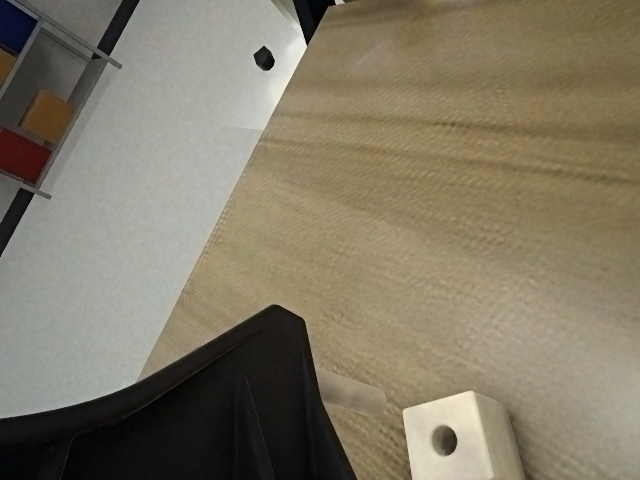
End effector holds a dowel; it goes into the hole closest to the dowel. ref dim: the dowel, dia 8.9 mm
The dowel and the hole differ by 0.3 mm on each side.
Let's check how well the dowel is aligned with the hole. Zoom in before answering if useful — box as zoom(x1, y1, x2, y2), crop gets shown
zoom(260, 260, 480, 480)
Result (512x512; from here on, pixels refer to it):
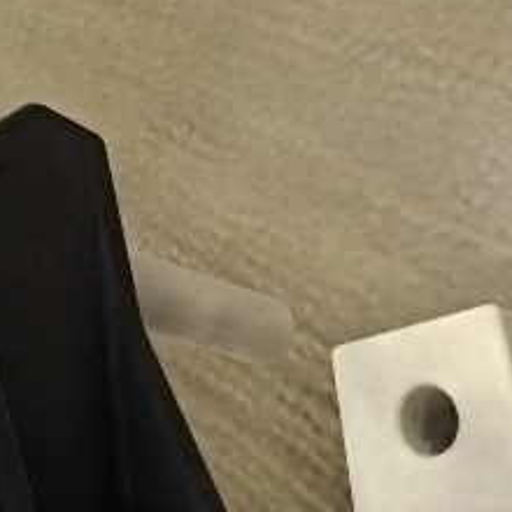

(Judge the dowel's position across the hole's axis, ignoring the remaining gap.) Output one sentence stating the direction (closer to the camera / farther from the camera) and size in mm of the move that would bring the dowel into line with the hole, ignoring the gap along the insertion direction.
Move it 6.7 mm closer to the camera.

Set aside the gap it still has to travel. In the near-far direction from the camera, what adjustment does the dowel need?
Move it nearer the camera.

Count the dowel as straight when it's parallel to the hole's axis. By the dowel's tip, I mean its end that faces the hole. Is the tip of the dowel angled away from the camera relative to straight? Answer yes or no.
no

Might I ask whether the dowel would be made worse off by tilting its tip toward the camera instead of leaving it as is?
Yes

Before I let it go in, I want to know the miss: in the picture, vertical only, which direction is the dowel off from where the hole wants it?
Up

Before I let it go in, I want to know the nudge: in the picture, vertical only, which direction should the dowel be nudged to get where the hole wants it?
Down

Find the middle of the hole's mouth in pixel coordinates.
(425, 419)

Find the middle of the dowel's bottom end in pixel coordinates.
(269, 332)

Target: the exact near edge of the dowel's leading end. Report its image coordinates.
(294, 338)

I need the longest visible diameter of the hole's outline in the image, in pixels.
73 px

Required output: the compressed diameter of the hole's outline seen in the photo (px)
61 px

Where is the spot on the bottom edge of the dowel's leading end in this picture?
(262, 365)

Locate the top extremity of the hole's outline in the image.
(432, 384)

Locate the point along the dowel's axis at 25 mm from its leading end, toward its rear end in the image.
(142, 292)

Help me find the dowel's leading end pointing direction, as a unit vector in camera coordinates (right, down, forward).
[0.70, 0.39, 0.60]

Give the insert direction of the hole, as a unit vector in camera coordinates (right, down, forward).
[0.66, 0.38, 0.65]

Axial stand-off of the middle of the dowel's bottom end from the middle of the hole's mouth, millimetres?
33.2 mm

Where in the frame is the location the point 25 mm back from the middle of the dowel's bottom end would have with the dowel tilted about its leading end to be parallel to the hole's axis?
(151, 297)

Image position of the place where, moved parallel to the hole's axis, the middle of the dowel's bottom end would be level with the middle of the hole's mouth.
(394, 369)
